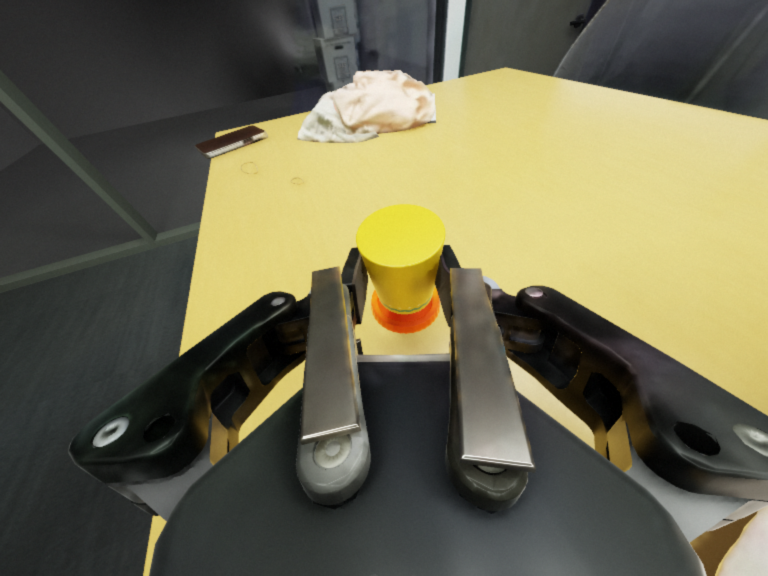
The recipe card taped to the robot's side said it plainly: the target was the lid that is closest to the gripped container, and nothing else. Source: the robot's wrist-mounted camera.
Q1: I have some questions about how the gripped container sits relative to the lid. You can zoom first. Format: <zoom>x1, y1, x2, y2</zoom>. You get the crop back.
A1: <zoom>340, 200, 540, 400</zoom>
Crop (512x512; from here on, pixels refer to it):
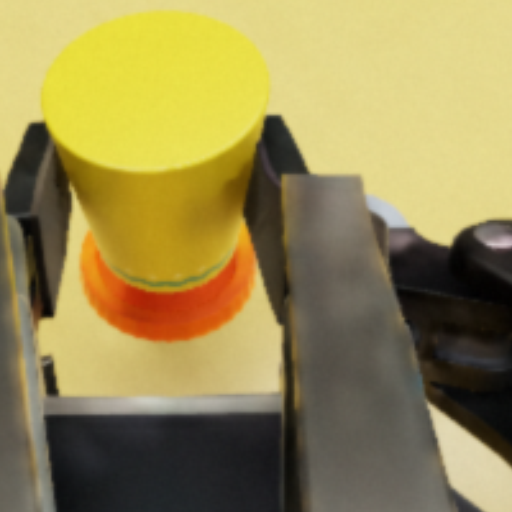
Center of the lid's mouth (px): (166, 250)
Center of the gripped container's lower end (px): (166, 231)
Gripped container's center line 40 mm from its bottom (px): (155, 117)
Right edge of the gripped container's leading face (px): (238, 227)
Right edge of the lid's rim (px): (238, 247)
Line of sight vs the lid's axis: 38°
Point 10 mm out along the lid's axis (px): (165, 227)
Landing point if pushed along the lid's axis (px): (168, 276)

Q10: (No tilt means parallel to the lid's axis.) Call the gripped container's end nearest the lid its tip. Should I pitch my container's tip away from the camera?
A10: No.

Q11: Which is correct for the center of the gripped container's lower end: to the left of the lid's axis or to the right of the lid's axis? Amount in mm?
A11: Right, 0.4 mm

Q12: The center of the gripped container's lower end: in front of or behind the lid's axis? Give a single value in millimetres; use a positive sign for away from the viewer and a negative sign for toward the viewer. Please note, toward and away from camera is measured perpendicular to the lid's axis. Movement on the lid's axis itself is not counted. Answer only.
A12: -8.7

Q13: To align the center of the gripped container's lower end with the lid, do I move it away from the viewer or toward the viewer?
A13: Away
